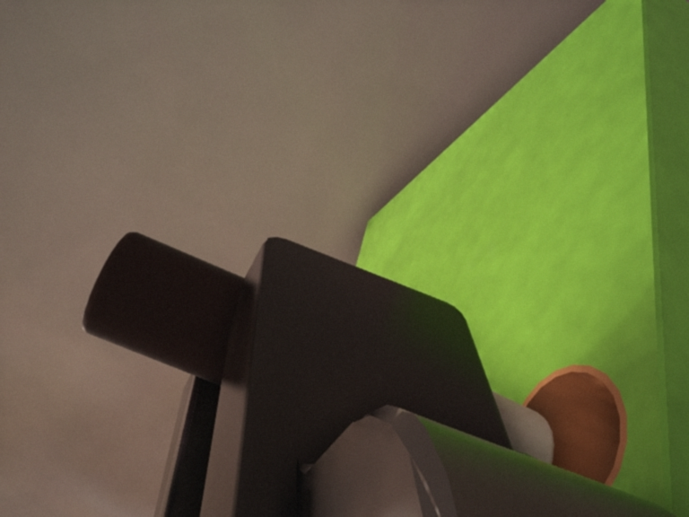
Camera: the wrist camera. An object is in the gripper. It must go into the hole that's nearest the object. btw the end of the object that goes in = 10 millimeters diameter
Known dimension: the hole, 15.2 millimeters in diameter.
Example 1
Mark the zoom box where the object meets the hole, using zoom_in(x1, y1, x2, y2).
zoom_in(420, 267, 670, 517)
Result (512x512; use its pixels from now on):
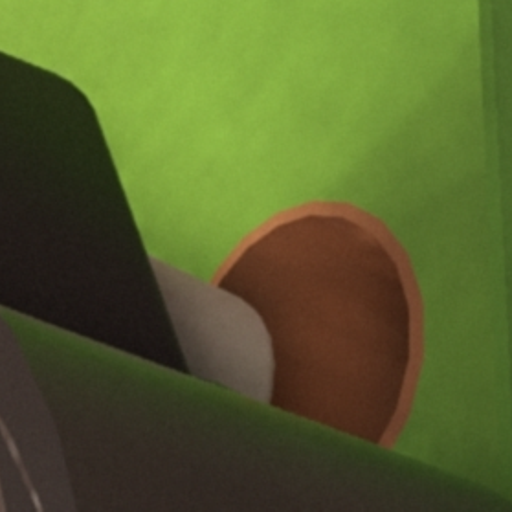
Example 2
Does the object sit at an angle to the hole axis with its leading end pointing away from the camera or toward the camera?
Toward
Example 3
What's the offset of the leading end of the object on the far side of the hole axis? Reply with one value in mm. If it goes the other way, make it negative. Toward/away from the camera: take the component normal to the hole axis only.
+1
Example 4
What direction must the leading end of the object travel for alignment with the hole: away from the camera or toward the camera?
Toward
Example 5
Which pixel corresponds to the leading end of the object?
(213, 396)
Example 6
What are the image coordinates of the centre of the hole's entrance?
(287, 357)
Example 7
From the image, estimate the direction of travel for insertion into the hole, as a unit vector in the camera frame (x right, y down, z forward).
[0.86, 0.42, 0.27]
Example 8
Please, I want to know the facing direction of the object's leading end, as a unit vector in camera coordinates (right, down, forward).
[0.88, 0.44, 0.20]
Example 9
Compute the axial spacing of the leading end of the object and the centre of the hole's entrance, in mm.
3 mm
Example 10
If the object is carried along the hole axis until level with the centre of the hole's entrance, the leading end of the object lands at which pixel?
(257, 415)
